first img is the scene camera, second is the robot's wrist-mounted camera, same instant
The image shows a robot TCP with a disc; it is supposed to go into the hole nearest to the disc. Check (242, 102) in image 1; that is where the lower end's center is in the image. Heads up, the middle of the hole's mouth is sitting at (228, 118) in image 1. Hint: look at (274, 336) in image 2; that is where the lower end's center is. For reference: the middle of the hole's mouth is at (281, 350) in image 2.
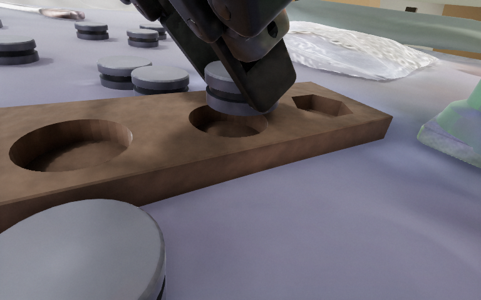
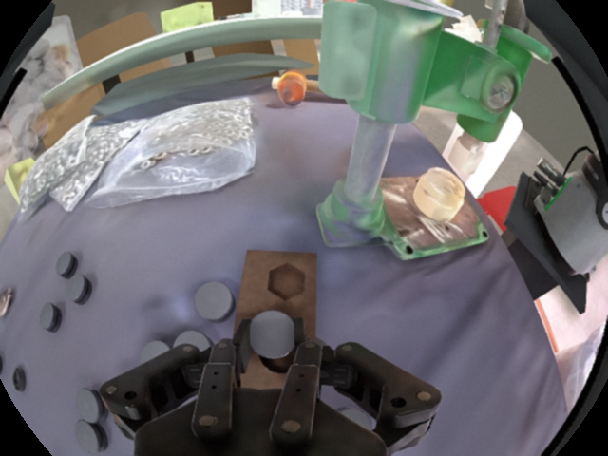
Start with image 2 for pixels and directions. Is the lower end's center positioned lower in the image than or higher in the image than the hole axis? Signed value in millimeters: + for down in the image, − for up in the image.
-10
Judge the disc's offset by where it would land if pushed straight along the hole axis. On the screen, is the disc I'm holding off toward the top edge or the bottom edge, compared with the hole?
top
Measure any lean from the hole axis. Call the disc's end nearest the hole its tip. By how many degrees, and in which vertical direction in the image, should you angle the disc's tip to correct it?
4° down
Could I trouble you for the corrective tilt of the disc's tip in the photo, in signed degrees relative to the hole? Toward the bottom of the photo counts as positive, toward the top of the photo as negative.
+4°
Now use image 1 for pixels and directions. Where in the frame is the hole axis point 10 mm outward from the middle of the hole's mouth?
(230, 96)
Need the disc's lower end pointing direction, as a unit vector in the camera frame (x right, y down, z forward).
[-0.04, 0.84, 0.55]
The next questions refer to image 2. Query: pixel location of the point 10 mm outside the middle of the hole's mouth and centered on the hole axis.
(280, 348)
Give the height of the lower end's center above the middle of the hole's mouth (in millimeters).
4
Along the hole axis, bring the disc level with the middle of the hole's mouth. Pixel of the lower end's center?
(274, 337)
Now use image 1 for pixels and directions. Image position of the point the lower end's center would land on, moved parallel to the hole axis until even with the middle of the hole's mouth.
(241, 110)
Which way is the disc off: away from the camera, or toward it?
away
